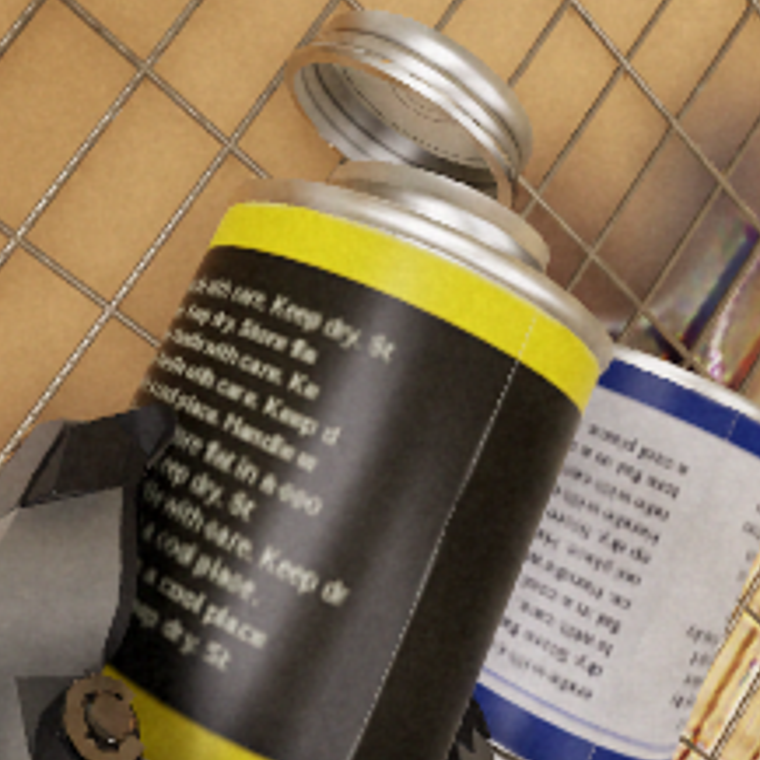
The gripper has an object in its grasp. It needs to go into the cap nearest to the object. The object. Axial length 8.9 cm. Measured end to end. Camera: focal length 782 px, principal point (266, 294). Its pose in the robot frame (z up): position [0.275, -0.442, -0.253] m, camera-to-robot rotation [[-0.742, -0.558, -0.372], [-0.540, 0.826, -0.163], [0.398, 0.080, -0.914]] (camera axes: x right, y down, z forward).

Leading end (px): (435, 221)
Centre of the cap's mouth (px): (392, 143)
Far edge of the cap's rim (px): (375, 177)
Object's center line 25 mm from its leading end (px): (377, 350)
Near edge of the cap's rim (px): (415, 96)
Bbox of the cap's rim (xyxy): [294, 62, 499, 214]
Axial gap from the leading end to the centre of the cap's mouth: 0.0097 m
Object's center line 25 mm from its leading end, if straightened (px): (357, 340)
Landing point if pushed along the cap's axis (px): (465, 177)
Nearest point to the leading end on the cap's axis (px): (363, 185)

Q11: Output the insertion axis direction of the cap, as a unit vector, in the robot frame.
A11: [0.00, -1.00, 0.05]

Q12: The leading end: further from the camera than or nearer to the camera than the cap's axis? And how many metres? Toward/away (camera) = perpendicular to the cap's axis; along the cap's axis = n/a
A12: 0.0052 m nearer

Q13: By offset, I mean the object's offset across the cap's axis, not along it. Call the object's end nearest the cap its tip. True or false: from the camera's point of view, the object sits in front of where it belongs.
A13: True

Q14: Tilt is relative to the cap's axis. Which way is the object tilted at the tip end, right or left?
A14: Left

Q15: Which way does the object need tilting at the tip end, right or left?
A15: Right

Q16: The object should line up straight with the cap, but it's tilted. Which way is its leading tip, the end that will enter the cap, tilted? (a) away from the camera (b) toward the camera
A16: a

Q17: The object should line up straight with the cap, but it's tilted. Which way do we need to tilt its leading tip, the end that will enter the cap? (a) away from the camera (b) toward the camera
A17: b

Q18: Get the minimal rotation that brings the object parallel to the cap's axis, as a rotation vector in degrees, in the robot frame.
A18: [-6, 0, -7]
